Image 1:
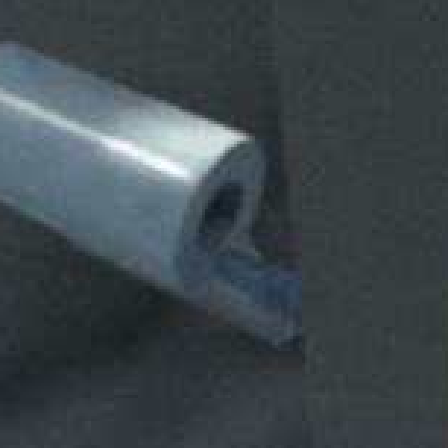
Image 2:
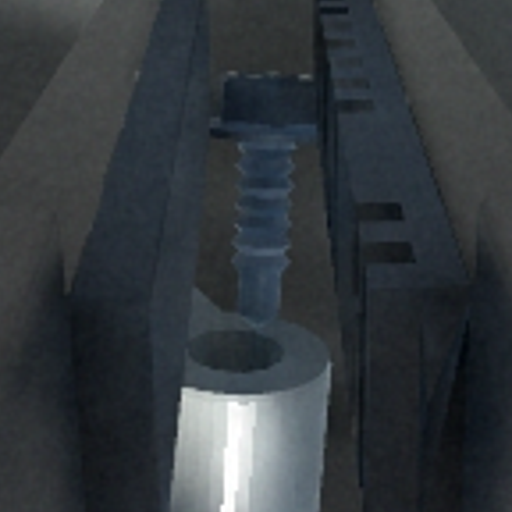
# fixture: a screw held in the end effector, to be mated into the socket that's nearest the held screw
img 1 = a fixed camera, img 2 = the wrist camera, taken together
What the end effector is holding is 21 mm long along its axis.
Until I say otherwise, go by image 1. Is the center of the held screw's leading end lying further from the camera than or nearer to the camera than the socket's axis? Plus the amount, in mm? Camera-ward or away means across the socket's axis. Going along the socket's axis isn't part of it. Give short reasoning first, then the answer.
Image 1: leading end at (210, 255), socket at (220, 215)
Image 2: leading end at (256, 330), socket at (234, 350)
Let g be the gap along the axis, d the offset away from image 1's camera, and s the offset downward in image 1
s ≈ 3.7 mm
In image 1 it looks 0.7 mm out along the axis: 0.92 g + 0.38 d - 0.01 s = 0.7
In image 2 it looks 1.7 mm across the axis (right is positive): -0.64 d + 0.77 s = 1.7
Solving: g = 0.1 mm, d = 1.8 mm
So: 1.8 mm further
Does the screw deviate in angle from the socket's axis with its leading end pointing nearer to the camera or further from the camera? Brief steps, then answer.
If it were straight, the screw would be seen about 68° from end-on
It's seen about 75° from end-on
Its back end leans 75 - 68 = 7° further from the camera, so its leading end points nearer to the camera
So: nearer
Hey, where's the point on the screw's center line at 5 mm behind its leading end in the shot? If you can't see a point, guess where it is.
(257, 281)
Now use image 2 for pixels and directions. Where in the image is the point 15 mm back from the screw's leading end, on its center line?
(266, 147)
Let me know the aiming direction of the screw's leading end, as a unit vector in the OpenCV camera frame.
[-0.06, 0.99, 0.13]
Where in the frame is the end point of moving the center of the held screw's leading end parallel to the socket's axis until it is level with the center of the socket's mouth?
(256, 331)
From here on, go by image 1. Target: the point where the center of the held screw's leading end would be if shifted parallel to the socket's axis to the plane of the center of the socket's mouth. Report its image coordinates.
(210, 254)
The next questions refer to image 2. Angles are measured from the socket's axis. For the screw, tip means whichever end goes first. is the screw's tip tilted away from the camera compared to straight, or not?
no
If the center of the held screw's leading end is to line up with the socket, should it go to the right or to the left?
left
